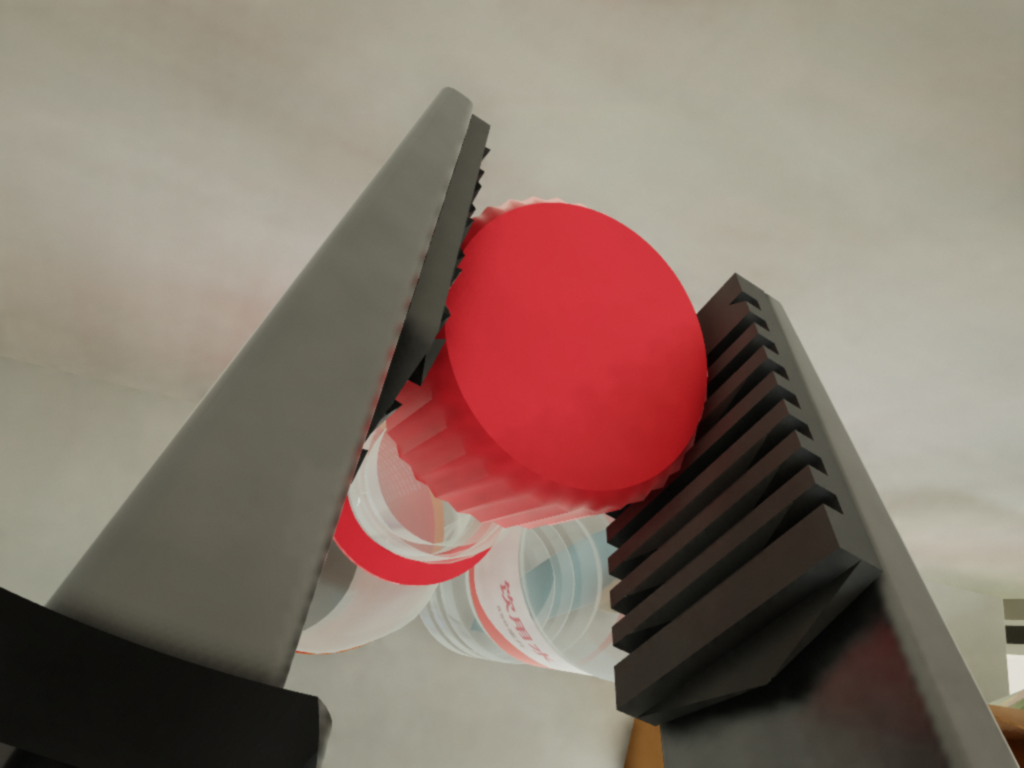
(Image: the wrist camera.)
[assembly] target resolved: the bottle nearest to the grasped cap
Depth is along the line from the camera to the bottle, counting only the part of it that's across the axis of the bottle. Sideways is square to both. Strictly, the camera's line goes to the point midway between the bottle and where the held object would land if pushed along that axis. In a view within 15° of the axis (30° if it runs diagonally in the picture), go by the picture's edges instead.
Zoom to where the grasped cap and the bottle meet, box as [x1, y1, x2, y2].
[220, 120, 800, 700]
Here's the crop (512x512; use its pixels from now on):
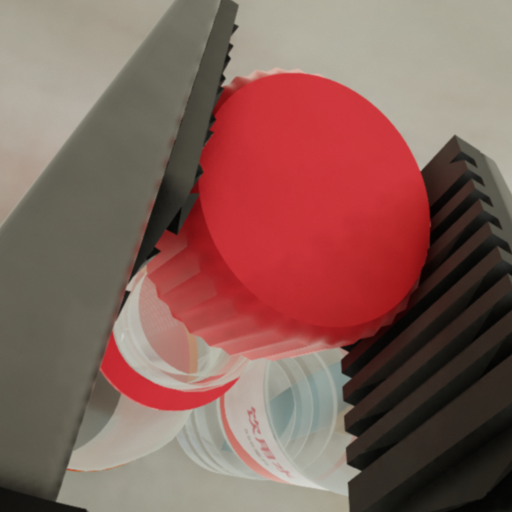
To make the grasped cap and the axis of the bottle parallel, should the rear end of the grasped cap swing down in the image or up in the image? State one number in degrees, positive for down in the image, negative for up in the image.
1
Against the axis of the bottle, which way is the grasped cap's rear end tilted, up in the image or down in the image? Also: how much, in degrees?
Up, 1°
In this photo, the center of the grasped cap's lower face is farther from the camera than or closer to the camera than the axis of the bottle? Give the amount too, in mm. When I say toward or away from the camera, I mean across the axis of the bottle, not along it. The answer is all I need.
Closer, 2.8 mm
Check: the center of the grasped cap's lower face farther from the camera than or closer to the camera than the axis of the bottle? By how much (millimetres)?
Closer, 2.8 mm
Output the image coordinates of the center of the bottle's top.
(205, 307)
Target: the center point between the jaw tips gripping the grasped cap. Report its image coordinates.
(301, 150)
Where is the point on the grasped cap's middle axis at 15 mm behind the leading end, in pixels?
(316, 198)
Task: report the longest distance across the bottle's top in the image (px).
155 px
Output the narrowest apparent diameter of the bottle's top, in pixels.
143 px
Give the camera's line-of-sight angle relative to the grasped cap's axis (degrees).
30°
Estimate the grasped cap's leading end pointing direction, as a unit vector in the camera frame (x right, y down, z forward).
[-0.43, 0.27, 0.86]
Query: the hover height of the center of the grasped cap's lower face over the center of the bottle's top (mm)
30.3 mm
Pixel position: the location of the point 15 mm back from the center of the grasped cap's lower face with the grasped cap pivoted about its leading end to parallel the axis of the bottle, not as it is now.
(316, 200)
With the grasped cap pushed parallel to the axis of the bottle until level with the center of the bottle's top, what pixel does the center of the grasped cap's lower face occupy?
(175, 283)
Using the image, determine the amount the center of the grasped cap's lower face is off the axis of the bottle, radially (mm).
6.2 mm
